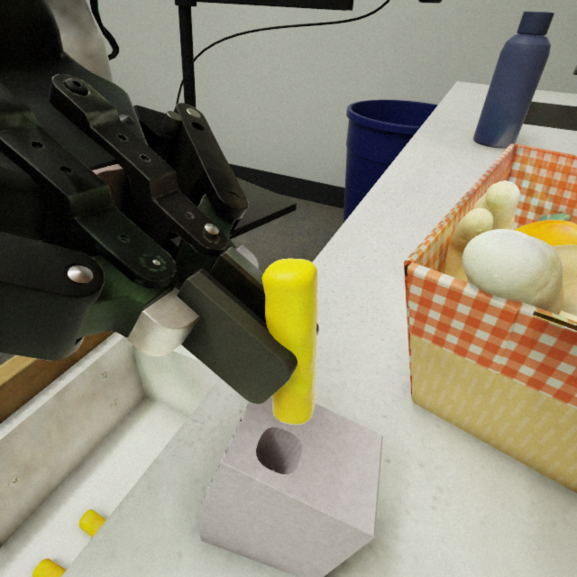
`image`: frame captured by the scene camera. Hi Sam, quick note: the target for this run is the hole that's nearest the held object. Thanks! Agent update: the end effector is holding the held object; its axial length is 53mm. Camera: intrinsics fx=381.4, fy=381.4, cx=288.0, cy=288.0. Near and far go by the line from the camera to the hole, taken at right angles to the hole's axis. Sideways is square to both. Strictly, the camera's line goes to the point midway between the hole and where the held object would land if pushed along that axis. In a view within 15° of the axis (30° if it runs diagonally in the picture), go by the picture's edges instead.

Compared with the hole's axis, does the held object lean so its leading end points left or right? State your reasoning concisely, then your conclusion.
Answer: Leading end at [294, 412]
50 mm back along its center line: [290, 275]
If it were straight, that would be at [365, 298]
The difference has a component of 76.1 px left
At about 4.07 px/mm, that's 76.1 / 4.07 = 18.7 mm
Its back end leans asin(18.7 / 50) = 22° that way, so its leading end points right
So: right

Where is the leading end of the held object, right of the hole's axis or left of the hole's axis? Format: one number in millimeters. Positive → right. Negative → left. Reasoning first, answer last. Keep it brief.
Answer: Leading end at [294, 412], hole at [280, 450]
Gap along the axis ≈ 22.4 mm
Pushed straight in, it lands at [273, 447]
Its miss has a component of 7.4 px left
Scale that way ≈ 2.9 px/mm
Offset = 7.4 / 2.9 = 2.6 mm
So: -2.6

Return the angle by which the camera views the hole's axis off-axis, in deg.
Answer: 33°
